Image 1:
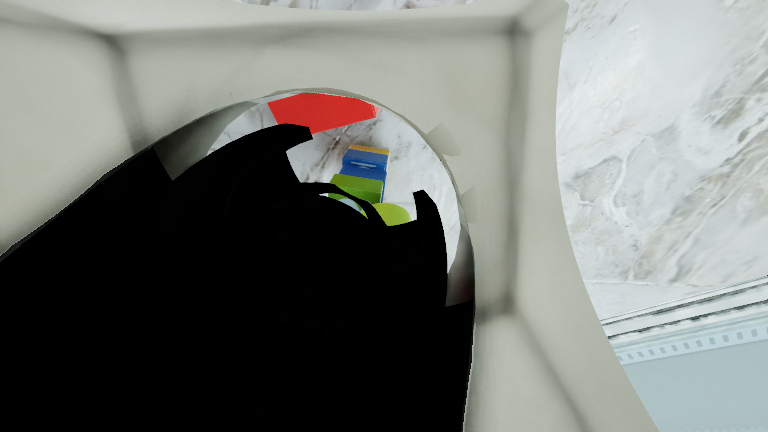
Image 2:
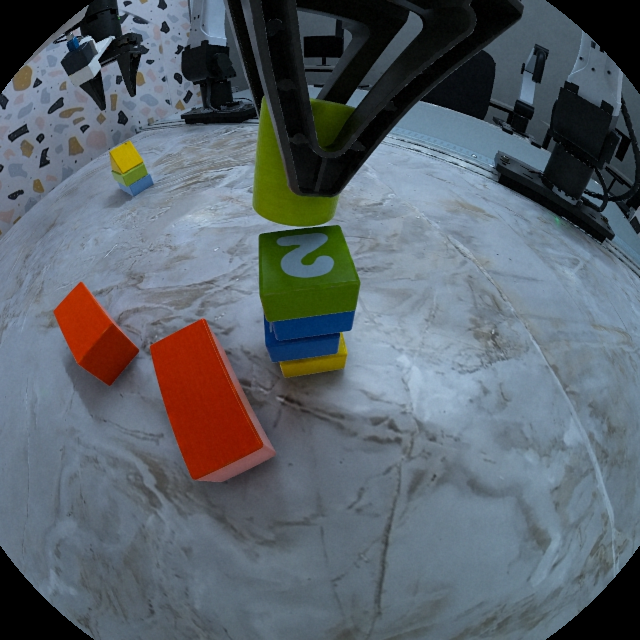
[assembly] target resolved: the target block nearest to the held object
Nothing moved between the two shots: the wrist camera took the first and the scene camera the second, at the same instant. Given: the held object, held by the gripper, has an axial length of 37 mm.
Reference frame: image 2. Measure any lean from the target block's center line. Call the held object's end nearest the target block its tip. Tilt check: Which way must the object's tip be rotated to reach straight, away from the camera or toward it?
The tip must be rotated 7° away from the camera.
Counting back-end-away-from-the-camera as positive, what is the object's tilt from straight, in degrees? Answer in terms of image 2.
7 degrees
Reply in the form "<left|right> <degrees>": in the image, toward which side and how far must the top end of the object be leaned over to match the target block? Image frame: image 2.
left 11
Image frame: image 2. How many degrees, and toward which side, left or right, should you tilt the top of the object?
11 degrees, left
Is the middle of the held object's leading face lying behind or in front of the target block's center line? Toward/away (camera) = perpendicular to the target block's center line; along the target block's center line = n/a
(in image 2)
Behind
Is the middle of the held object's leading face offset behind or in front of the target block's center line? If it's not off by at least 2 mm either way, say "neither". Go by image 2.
Behind
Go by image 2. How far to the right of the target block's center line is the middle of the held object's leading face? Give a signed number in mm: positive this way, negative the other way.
-2.6
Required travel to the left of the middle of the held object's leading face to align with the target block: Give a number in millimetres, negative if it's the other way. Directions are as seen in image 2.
-2.6
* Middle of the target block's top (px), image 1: (353, 210)
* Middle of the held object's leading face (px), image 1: (385, 220)
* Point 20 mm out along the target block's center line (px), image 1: (344, 234)
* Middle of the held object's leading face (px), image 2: (293, 207)
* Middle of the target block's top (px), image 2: (304, 253)
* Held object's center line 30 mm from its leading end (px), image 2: (308, 122)
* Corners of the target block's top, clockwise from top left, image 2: (257, 232), (340, 222), (363, 281), (259, 296)
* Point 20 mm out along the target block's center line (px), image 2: (301, 197)
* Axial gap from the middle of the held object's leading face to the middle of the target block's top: 5.4 mm
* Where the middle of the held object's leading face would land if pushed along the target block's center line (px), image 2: (294, 220)
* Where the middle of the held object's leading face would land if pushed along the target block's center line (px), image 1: (385, 214)
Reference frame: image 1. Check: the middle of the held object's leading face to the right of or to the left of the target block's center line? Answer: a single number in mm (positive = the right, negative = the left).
+18.2
